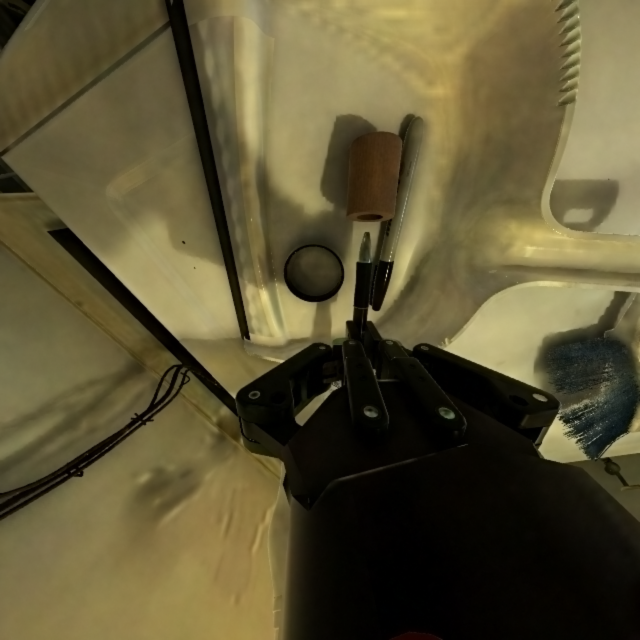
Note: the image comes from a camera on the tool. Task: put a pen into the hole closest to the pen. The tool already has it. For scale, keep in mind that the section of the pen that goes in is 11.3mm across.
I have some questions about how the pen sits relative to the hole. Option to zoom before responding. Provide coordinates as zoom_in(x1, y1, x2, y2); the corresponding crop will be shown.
zoom_in(300, 180, 400, 280)
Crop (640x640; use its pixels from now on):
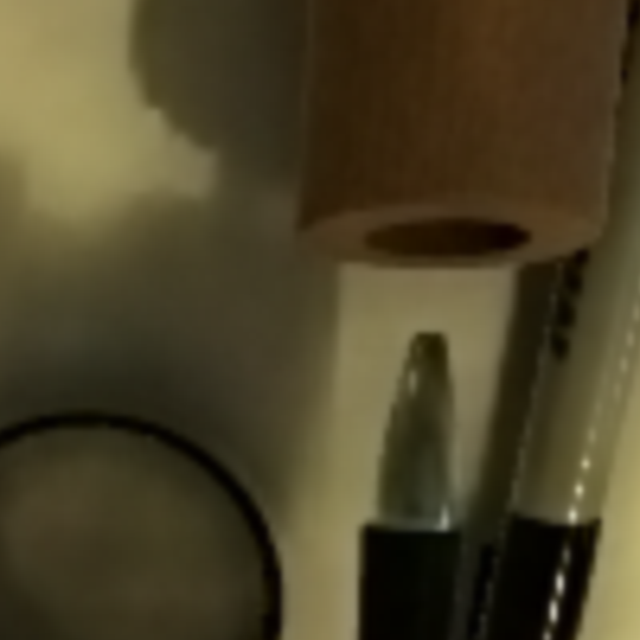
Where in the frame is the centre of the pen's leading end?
(429, 332)
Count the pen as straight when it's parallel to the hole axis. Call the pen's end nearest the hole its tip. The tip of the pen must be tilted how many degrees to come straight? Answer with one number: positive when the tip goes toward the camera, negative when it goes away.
-8°
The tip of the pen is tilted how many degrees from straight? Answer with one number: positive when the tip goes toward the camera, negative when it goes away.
+8°
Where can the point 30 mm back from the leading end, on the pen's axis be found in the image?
(407, 625)
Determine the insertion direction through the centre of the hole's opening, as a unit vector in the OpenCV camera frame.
[0.03, -0.97, -0.25]
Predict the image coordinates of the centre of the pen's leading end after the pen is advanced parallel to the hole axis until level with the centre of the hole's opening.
(437, 234)
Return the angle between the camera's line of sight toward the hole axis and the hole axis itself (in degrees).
78 degrees
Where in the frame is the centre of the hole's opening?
(446, 239)
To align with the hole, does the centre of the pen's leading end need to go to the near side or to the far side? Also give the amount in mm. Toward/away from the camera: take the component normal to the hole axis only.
Hard to tell from this view: probably between 2.0 mm to the near side and 11.0 mm to the far side. A closer look or another angle would help.
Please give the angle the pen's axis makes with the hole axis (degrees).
8 degrees
